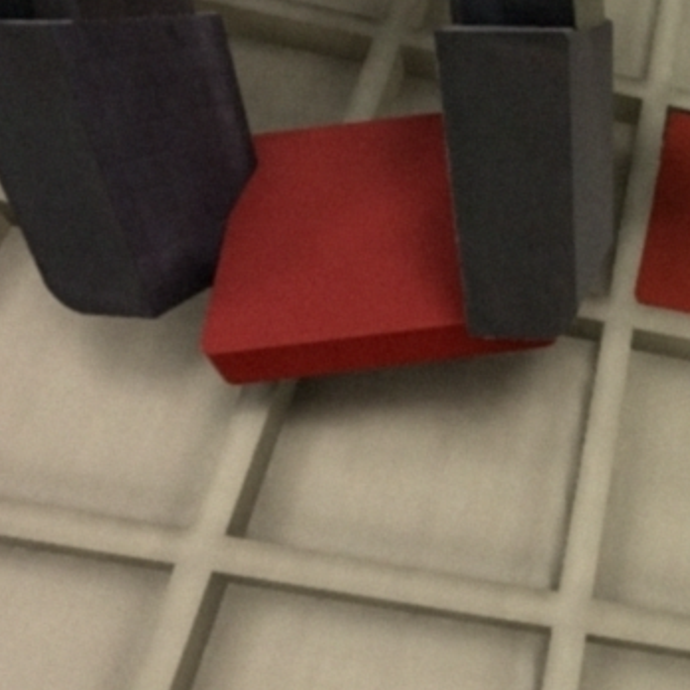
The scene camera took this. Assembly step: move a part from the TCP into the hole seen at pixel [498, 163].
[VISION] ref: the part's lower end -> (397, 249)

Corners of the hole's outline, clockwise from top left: (398, 43), (644, 98), (610, 297), (328, 240)
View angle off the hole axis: 45 degrees
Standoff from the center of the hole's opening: 0.6 cm
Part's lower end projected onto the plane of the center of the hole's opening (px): (406, 291)
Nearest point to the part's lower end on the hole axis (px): (498, 116)

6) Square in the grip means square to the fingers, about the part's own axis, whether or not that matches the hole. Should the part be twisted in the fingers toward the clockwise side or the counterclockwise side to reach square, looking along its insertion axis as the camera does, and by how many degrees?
the clockwise side, 13 degrees

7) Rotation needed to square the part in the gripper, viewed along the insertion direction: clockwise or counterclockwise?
Clockwise

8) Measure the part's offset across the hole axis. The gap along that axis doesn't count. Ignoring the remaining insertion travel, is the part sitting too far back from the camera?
No.

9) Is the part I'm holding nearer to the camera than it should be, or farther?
It's nearer than it should be.

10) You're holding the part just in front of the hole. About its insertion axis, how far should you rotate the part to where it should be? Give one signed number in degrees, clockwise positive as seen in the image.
+14°

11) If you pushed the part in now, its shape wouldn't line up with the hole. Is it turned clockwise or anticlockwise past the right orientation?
It's turned anticlockwise past it.

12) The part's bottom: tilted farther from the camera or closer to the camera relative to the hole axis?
Closer

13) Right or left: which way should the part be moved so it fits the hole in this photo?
right

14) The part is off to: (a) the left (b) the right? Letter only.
a

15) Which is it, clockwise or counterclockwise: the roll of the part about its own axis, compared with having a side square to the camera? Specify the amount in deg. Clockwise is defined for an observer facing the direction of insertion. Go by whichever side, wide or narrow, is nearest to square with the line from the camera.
Clockwise, 16 degrees

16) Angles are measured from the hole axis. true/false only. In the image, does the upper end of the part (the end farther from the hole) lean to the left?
true

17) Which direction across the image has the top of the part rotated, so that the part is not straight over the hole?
Left
